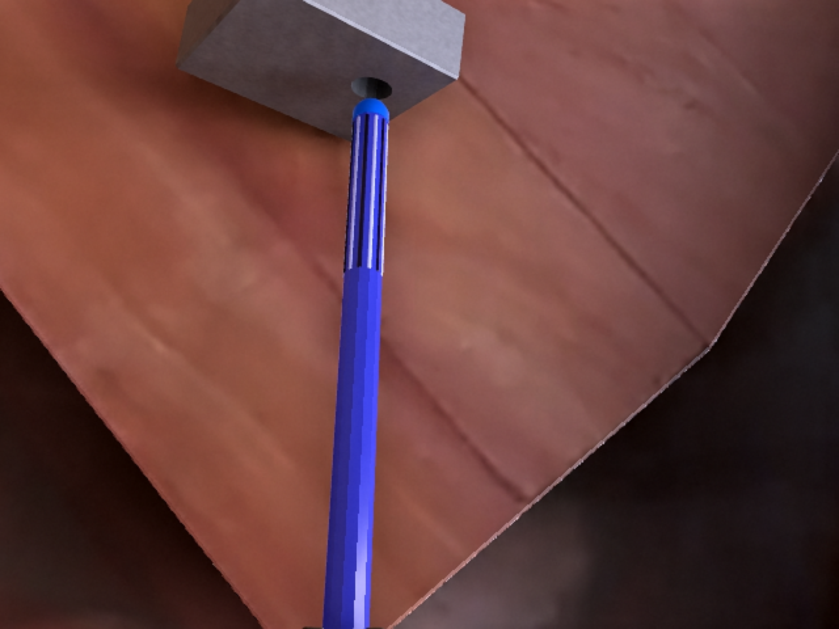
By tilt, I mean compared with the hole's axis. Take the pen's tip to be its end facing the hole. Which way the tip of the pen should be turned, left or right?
It should be turned to the right.

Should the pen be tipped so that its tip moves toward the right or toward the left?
Its tip should move toward the right.

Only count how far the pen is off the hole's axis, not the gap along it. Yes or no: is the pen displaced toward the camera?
Yes

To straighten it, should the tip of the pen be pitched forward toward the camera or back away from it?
The tip should be pitched forward toward the camera.

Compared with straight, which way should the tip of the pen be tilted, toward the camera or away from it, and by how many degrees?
Toward the camera, 12°

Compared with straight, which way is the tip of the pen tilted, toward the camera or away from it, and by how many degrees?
Away from the camera, 12°
